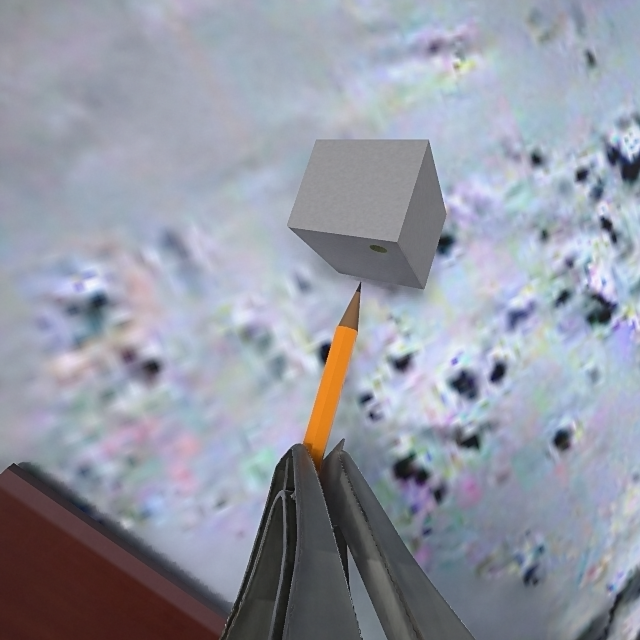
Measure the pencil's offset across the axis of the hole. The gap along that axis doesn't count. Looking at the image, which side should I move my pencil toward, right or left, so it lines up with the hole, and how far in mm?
Right, 2.2 mm
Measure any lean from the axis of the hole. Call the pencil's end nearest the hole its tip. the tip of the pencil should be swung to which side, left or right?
right
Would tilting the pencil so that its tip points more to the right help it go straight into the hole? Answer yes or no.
yes
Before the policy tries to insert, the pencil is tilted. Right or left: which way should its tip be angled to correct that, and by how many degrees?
Right, 2 degrees
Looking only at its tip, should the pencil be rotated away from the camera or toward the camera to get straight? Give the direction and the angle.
Toward the camera, 5°
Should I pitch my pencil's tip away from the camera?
No.
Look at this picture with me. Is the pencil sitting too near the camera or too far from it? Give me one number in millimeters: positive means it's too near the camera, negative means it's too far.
-4.8 mm
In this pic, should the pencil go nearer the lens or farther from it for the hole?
Nearer
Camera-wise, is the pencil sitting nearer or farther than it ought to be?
farther
